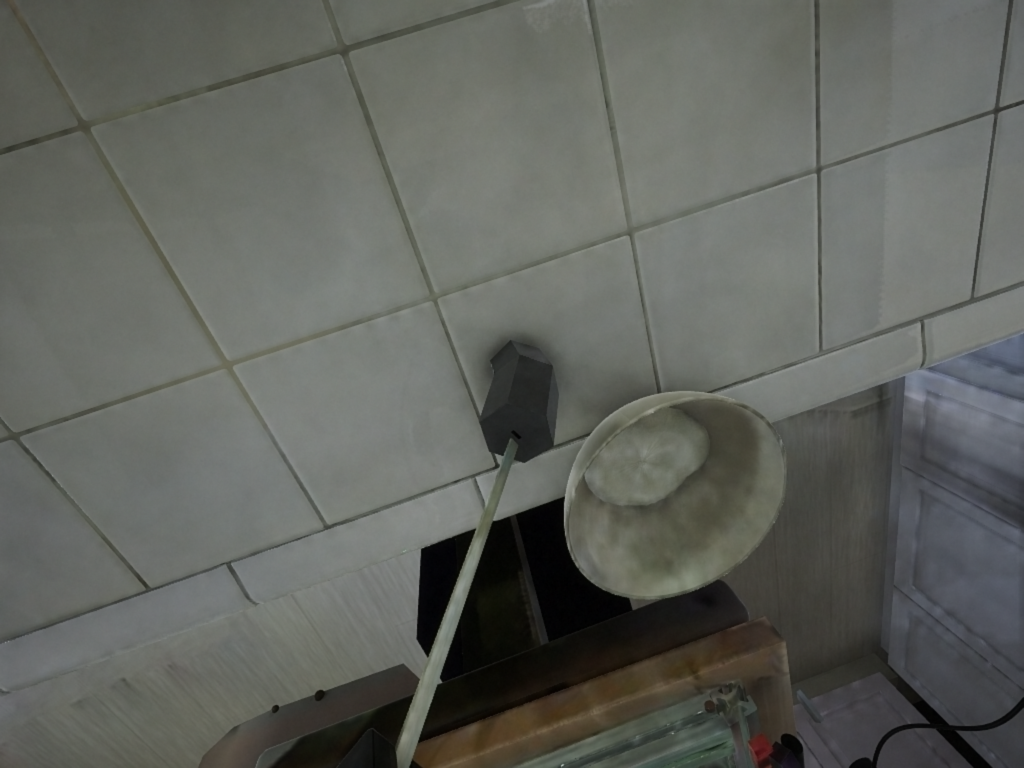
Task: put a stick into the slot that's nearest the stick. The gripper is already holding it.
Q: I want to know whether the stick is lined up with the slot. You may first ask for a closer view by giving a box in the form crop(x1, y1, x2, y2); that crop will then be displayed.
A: crop(460, 420, 560, 520)
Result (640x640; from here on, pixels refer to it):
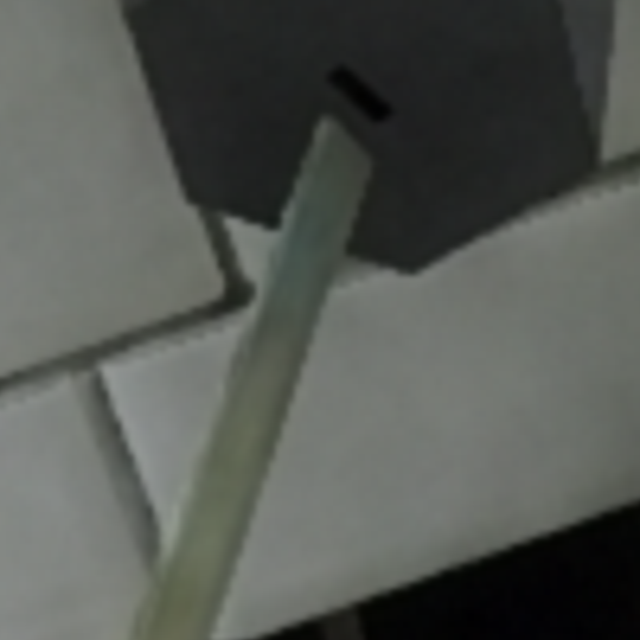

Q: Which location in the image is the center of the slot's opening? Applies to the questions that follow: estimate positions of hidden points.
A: (359, 94)

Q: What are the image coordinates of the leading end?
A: (345, 143)

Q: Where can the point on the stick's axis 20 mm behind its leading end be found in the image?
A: (280, 325)

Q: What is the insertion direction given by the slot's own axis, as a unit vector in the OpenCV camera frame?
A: [0.14, -0.56, 0.82]

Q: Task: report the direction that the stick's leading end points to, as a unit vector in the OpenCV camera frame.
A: [0.21, -0.48, 0.85]

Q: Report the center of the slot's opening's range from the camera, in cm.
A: 20.6 cm

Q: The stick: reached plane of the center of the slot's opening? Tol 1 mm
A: no

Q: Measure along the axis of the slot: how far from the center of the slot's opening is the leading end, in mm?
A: 3.3 mm

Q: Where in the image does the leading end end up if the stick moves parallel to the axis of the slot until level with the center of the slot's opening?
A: (352, 112)

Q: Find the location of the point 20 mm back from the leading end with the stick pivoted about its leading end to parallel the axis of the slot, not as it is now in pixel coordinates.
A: (302, 348)

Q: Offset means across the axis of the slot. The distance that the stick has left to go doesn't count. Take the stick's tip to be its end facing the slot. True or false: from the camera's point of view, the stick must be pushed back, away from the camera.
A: False

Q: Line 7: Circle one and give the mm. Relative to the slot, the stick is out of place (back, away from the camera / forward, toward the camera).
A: Back, away from the camera, 1.8 mm

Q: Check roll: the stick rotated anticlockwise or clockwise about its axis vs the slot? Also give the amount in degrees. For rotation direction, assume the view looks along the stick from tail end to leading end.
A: Unclear from this view: probably between 18° clockwise and 11° anticlockwise. I'd look again from closer, or from another side.

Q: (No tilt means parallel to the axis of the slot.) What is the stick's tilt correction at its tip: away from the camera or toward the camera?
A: The tip needs 4° toward the camera.

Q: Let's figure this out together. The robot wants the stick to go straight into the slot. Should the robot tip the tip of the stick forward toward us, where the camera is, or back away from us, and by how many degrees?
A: Forward toward us, 4 degrees.

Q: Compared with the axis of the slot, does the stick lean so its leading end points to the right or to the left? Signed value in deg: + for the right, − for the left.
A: 5
